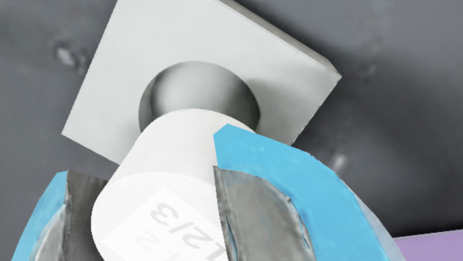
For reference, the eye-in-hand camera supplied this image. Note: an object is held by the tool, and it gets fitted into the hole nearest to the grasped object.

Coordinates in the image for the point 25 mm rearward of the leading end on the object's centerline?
(177, 242)
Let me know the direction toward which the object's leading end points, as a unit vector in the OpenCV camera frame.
[0.19, -0.50, 0.85]
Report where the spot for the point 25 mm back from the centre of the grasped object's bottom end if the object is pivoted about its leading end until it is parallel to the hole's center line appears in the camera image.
(189, 233)
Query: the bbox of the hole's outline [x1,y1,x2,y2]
[138, 60, 260, 177]
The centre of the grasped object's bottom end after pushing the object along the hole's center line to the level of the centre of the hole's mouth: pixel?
(216, 131)
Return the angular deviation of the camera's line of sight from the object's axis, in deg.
38°
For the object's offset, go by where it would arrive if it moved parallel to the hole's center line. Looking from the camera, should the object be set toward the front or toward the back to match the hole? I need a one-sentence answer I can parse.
It should be set toward the front.
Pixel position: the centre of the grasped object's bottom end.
(204, 176)
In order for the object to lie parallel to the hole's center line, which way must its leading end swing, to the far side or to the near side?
far side
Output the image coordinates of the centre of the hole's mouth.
(198, 122)
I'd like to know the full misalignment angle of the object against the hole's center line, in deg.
9°
